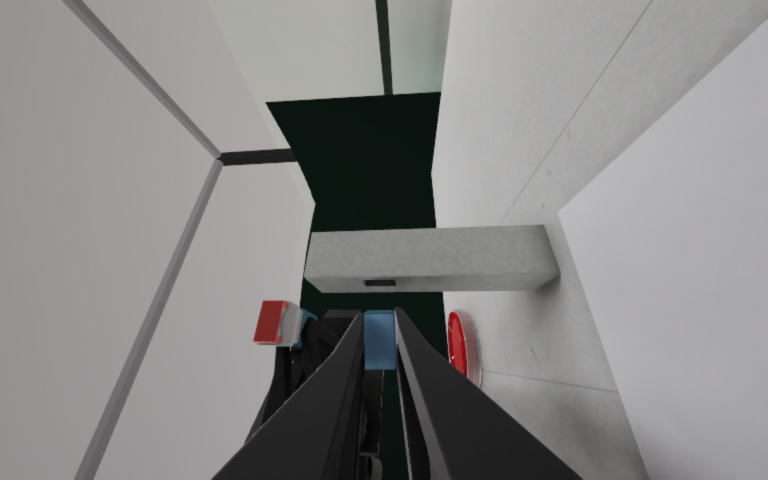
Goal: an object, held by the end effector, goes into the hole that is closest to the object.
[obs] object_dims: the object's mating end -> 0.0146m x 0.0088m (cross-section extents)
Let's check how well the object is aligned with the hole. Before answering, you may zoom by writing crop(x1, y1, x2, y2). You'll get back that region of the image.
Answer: crop(320, 270, 470, 420)
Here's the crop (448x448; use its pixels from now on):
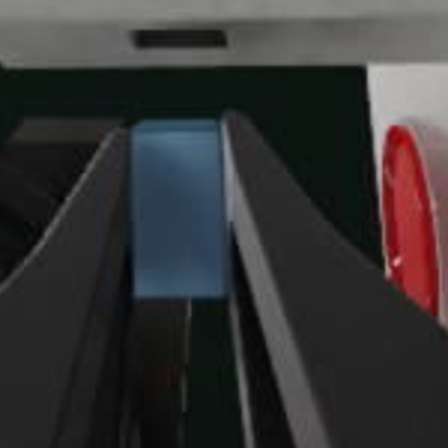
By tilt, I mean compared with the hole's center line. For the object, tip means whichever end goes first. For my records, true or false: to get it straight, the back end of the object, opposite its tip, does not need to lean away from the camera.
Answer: True
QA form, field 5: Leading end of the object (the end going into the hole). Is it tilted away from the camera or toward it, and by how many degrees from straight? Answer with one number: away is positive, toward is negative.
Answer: -17°
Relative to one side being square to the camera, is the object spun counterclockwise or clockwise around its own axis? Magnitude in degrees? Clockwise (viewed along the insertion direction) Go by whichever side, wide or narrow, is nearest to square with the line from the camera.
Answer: counterclockwise, 6 degrees
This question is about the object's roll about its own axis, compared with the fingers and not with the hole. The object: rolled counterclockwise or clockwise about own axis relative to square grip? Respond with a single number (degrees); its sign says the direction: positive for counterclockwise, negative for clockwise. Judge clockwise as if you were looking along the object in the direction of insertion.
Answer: 6
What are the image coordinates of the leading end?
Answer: [176, 122]
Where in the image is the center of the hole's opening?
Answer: [178, 39]
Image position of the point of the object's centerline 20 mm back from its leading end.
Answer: [179, 264]
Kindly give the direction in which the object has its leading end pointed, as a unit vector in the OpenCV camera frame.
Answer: [-0.03, -0.98, 0.20]
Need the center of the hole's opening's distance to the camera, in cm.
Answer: 11.7 cm
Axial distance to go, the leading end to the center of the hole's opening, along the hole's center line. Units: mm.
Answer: 13.2 mm
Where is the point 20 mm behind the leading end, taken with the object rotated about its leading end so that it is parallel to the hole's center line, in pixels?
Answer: [172, 269]
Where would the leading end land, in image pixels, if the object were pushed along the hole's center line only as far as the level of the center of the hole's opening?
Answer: [178, 38]
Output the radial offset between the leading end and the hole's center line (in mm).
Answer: 0.3 mm
